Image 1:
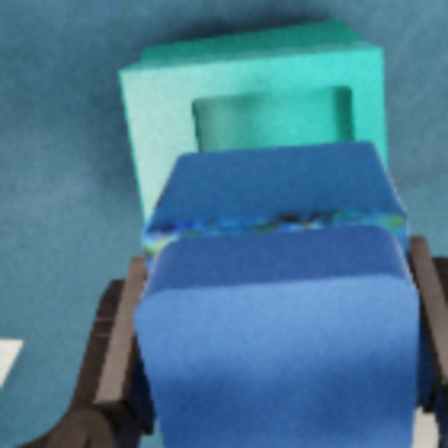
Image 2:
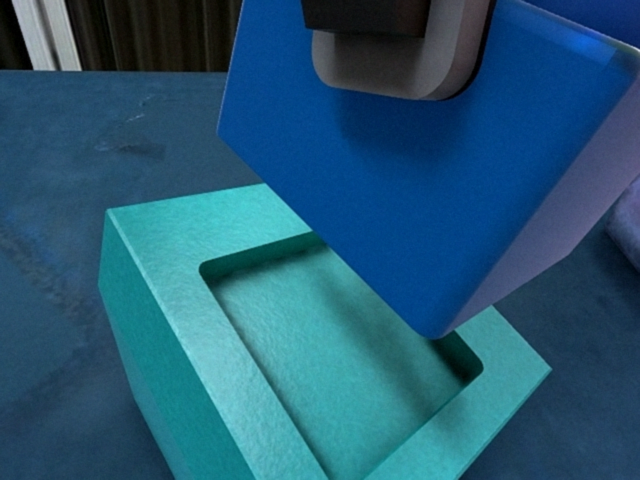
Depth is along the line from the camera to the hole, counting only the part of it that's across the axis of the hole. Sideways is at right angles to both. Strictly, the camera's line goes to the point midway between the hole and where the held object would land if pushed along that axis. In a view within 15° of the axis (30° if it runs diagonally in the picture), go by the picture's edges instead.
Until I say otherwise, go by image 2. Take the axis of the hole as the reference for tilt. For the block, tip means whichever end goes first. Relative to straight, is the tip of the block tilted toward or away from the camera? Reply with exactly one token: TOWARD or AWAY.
TOWARD

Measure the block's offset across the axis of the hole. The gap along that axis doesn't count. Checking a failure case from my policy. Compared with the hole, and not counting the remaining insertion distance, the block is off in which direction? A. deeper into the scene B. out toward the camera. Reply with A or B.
A

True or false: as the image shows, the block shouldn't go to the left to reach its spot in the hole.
True

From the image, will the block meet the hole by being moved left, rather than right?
No

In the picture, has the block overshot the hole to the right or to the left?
It has overshot to the left.

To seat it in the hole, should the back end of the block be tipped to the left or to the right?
right

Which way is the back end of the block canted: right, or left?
It's canted left.

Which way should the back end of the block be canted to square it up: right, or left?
It should be canted right.
